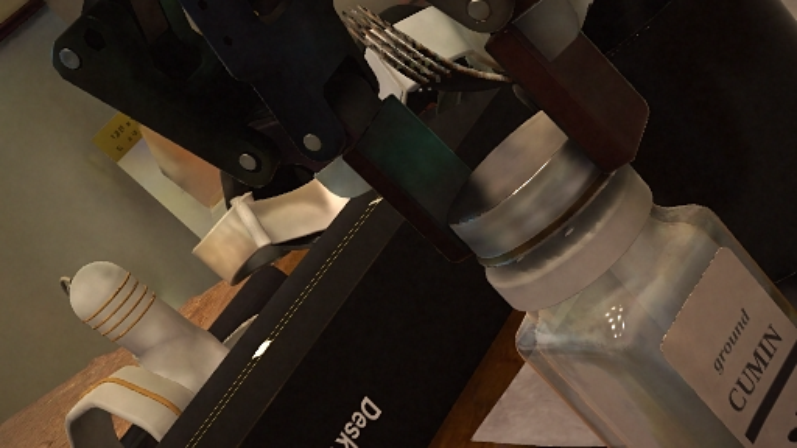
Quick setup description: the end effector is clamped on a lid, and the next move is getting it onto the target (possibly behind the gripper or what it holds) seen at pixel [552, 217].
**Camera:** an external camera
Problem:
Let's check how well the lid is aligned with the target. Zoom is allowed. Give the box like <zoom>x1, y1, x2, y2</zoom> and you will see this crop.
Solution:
<zoom>380, 50, 710, 380</zoom>
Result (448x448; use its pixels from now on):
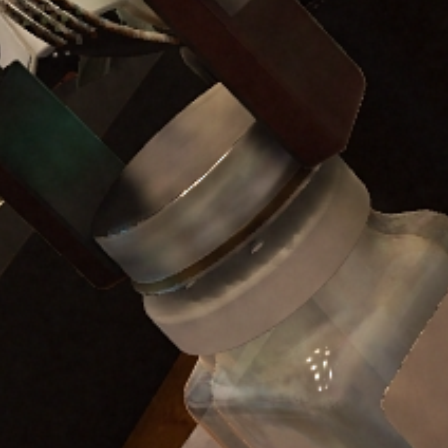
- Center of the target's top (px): [234, 227]
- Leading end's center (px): [234, 200]
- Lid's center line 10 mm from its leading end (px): [194, 157]
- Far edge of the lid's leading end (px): [210, 174]
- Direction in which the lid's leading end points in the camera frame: [0.69, 0.70, 0.21]
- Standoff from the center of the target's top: 2 mm
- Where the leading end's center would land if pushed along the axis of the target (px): [243, 210]
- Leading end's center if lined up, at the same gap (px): [225, 217]
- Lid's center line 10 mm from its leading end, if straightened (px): [196, 157]
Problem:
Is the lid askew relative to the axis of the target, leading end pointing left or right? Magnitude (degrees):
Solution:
1° right
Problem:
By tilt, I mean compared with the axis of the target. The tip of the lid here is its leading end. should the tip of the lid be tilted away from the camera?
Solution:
yes
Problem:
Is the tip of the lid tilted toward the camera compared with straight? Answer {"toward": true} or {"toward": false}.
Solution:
{"toward": true}
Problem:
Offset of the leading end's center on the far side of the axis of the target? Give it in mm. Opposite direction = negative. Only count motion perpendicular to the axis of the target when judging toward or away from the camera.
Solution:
3
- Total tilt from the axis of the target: 4°
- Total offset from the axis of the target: 4 mm
